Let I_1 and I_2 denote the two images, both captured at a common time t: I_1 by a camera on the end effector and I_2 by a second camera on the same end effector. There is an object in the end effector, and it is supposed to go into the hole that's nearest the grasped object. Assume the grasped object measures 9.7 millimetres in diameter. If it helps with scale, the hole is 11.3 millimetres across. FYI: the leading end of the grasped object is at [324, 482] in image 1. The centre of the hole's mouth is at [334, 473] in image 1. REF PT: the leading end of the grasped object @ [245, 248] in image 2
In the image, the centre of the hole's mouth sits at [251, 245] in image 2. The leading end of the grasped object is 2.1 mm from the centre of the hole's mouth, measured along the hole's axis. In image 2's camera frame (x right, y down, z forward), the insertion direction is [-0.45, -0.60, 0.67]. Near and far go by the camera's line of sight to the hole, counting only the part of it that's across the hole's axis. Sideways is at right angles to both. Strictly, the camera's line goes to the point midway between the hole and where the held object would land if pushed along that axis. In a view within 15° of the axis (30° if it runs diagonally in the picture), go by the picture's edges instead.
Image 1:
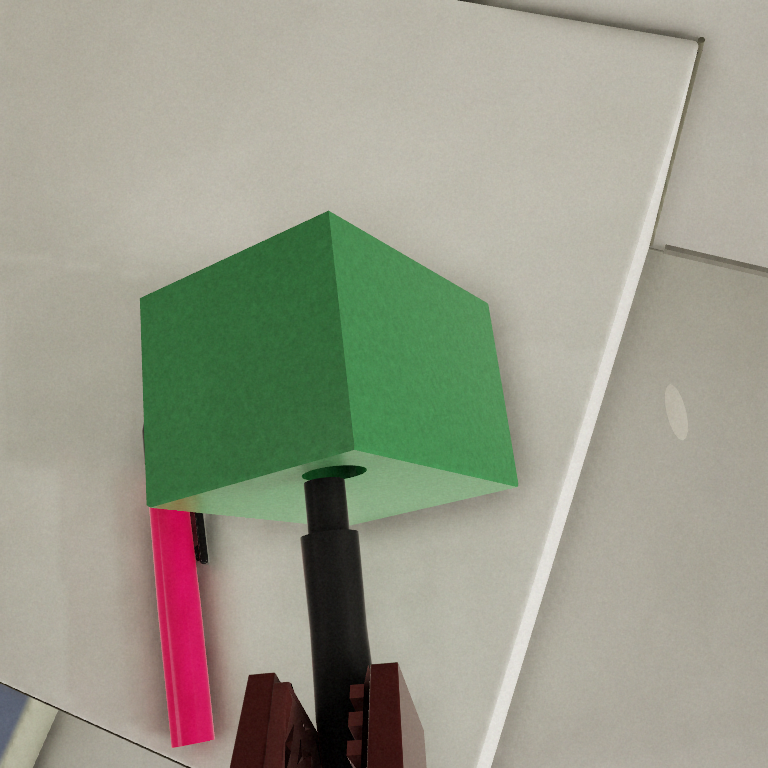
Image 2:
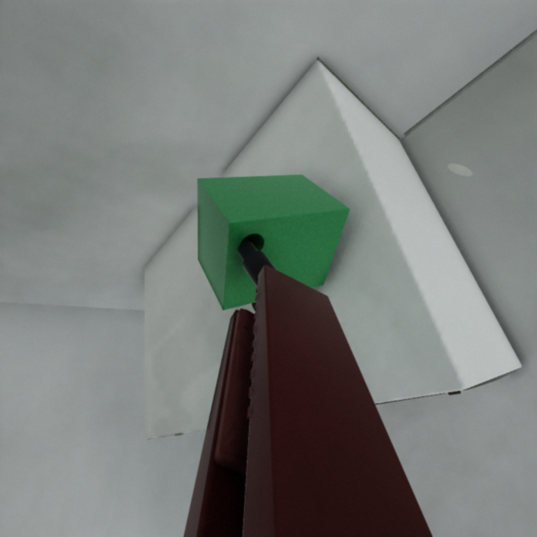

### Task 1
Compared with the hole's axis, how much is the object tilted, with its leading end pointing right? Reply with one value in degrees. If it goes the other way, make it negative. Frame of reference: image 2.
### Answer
0
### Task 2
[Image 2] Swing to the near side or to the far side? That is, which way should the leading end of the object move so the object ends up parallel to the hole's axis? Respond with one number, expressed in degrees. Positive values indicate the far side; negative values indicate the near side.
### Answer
-1
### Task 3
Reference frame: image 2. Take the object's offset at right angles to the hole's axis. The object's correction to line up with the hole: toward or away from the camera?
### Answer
Away
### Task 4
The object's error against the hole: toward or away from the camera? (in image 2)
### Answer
Toward
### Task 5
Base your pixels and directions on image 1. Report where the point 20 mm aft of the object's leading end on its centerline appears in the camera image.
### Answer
[336, 603]
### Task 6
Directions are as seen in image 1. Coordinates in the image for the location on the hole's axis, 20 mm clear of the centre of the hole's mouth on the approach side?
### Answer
[346, 590]
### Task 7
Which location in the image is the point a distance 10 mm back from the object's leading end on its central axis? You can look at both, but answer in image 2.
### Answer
[255, 262]
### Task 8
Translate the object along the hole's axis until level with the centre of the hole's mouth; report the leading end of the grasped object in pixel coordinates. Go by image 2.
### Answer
[243, 245]
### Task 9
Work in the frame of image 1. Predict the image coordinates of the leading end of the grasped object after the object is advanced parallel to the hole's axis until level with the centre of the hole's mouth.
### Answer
[323, 470]
